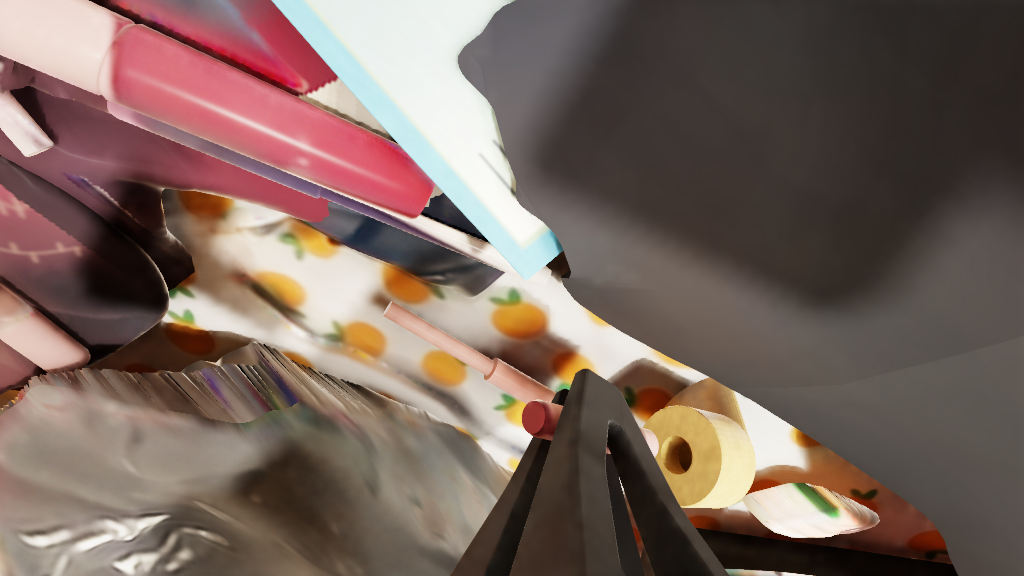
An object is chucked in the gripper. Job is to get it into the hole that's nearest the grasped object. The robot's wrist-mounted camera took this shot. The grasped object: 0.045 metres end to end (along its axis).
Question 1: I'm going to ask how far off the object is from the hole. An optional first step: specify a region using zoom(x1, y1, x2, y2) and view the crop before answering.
zoom(610, 400, 740, 530)
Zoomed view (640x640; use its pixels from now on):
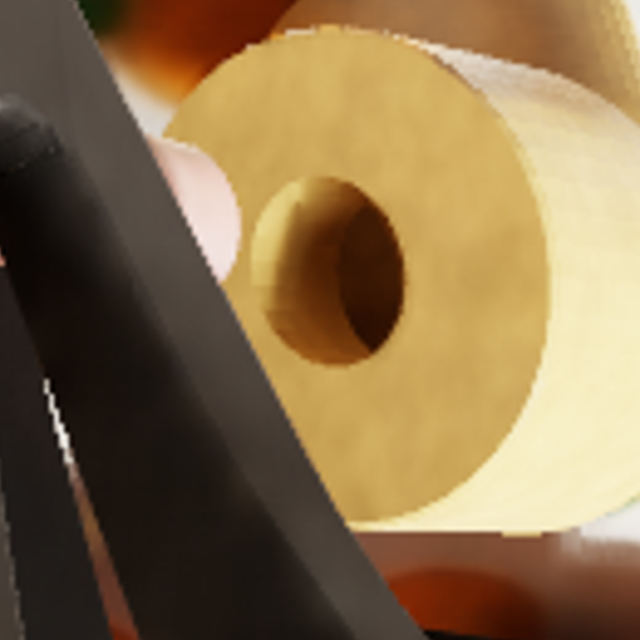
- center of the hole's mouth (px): (327, 270)
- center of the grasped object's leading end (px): (176, 223)
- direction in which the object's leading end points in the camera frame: [0.72, 0.32, 0.61]
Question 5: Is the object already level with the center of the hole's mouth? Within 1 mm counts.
no
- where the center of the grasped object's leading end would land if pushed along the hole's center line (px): (364, 249)
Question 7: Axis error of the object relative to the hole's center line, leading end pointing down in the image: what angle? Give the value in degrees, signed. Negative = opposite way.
3.6
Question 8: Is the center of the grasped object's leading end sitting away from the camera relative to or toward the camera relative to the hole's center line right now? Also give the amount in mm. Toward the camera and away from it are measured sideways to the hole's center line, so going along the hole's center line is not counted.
toward, 3 mm
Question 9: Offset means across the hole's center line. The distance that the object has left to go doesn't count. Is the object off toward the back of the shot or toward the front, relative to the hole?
Toward the front
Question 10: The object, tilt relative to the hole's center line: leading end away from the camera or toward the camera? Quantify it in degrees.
toward, 0.6°
